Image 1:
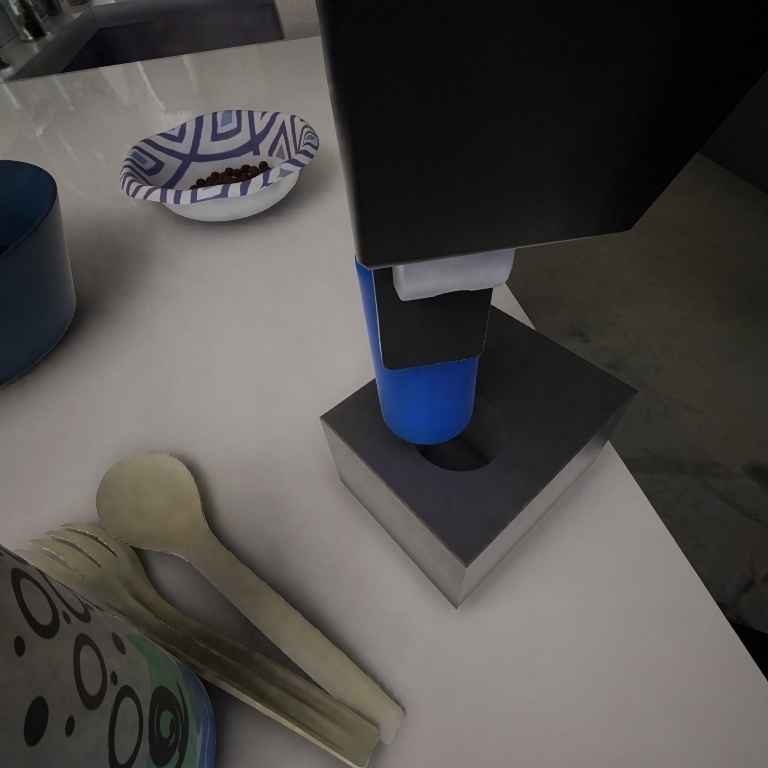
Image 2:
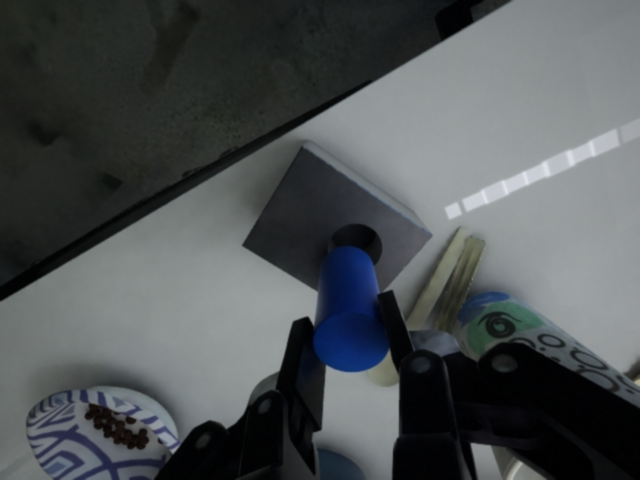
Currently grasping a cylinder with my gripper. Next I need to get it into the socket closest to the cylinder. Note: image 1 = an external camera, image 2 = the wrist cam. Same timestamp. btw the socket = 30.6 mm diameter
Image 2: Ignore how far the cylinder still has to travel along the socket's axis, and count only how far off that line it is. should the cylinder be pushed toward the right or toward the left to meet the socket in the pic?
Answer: toward the right

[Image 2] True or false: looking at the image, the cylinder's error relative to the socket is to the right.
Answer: False

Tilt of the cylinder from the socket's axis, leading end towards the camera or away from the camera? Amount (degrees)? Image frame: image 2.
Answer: towards, 1°

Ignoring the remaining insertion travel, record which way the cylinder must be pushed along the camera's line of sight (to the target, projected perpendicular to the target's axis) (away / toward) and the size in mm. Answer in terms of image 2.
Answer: Toward, 10.6 mm

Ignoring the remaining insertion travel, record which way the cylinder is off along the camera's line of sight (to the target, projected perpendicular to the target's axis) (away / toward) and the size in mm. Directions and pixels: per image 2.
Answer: Away, 10.6 mm
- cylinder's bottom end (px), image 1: (426, 406)
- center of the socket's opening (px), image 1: (457, 428)
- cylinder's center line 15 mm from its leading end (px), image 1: (425, 376)
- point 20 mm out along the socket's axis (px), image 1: (461, 390)
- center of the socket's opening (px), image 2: (354, 249)
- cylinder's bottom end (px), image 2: (347, 269)
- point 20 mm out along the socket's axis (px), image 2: (356, 265)
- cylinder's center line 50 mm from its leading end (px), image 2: (349, 328)
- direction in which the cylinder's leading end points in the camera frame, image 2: [0.06, -0.39, 0.92]
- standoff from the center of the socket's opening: 0.0036 m
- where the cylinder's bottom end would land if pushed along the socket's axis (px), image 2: (346, 266)
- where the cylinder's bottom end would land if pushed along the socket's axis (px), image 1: (426, 412)
